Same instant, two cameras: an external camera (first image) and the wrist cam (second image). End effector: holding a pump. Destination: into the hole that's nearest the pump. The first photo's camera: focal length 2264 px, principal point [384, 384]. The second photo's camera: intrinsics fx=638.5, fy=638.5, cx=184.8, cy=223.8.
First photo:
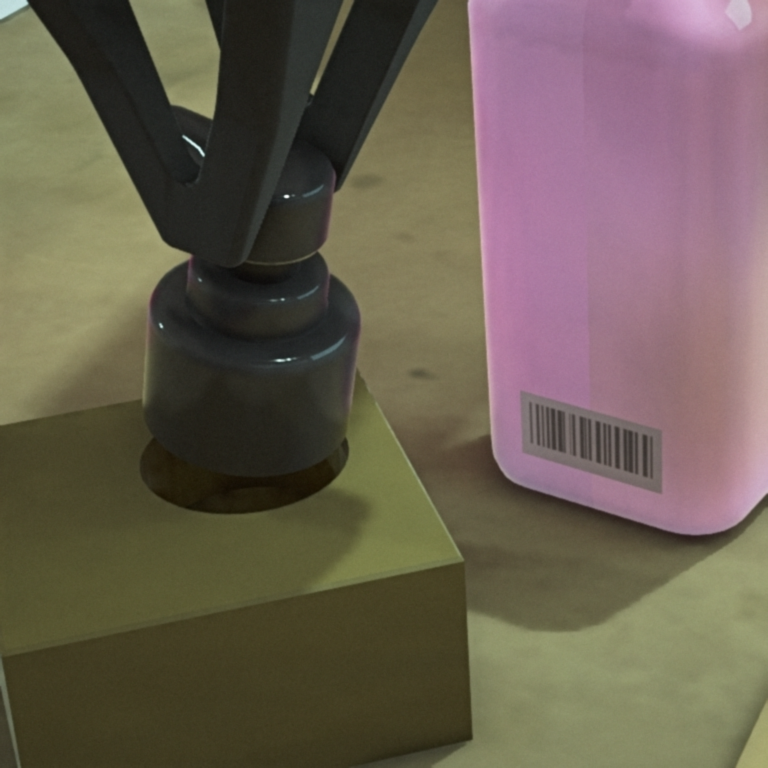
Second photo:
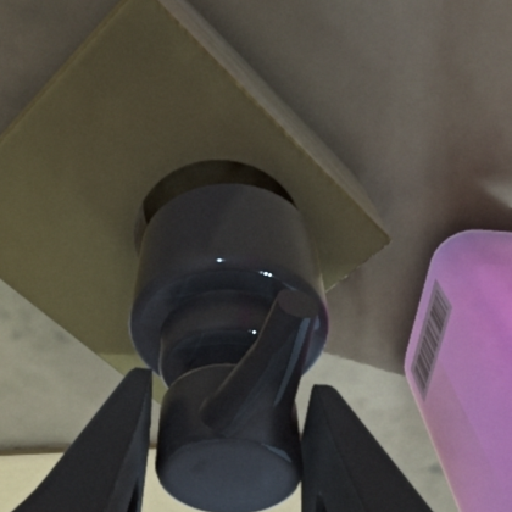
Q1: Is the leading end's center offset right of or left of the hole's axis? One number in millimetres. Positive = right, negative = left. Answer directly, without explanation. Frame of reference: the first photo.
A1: 1.1

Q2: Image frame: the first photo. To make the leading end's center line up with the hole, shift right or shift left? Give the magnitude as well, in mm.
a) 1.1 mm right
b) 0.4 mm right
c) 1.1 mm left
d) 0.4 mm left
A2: c

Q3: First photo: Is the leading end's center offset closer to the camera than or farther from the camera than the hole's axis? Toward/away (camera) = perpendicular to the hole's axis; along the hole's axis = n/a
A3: farther

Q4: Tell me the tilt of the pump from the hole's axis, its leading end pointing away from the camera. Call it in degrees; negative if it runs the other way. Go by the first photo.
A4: 7.1

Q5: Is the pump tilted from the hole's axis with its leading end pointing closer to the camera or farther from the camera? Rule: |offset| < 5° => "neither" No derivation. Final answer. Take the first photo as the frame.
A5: farther

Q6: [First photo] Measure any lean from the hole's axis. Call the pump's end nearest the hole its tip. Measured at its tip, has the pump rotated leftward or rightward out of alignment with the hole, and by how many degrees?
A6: Leftward, 8.8°

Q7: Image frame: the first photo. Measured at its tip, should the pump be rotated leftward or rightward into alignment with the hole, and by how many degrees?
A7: Rightward, 8.8°

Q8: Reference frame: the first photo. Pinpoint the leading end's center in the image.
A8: [246, 411]

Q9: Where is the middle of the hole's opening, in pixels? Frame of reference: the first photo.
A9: [244, 456]

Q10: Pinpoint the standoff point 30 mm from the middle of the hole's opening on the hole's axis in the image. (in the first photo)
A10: [228, 301]

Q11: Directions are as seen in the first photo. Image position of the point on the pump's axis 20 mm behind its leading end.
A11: [255, 315]

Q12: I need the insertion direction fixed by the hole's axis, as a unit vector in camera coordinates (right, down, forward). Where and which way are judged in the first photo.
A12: [0.06, 0.86, 0.50]

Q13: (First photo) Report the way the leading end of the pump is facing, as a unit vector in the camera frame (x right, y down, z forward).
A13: [-0.11, 0.80, 0.59]

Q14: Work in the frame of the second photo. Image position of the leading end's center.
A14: [227, 256]

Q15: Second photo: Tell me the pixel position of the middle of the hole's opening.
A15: [217, 239]

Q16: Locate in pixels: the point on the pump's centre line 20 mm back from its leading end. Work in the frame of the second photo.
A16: [228, 328]

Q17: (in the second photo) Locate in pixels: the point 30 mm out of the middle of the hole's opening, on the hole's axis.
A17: [218, 318]

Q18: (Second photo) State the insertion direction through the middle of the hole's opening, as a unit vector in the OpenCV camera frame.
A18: [0.04, -0.43, 0.90]

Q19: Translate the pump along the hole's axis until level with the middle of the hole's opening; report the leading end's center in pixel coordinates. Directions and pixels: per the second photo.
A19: [227, 239]

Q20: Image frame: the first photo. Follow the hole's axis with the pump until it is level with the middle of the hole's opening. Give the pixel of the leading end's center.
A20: [250, 450]

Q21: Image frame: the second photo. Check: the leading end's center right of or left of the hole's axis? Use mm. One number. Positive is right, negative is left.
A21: 2.0

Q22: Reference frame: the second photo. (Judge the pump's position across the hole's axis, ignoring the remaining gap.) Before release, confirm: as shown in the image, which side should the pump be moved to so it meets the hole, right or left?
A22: Left
